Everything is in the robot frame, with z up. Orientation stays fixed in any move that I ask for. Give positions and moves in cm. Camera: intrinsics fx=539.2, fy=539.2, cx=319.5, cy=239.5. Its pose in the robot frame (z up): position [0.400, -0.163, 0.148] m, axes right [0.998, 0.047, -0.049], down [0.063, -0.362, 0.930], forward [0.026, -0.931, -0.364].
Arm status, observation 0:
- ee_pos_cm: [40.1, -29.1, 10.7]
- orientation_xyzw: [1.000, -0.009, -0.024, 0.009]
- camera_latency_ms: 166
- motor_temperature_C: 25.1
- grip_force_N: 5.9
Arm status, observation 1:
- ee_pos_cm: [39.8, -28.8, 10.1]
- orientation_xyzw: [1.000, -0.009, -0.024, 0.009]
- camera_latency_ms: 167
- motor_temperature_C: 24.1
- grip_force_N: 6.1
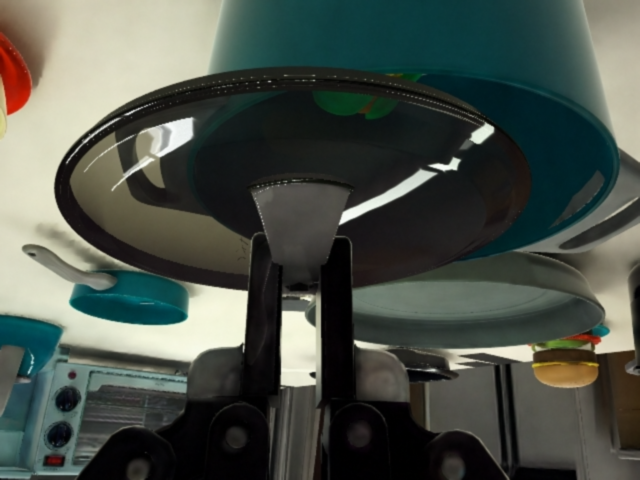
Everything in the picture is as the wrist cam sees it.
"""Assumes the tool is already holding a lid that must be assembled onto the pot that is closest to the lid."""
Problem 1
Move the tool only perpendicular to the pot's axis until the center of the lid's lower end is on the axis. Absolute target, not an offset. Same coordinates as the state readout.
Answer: [42.4, -29.7, 10.1]
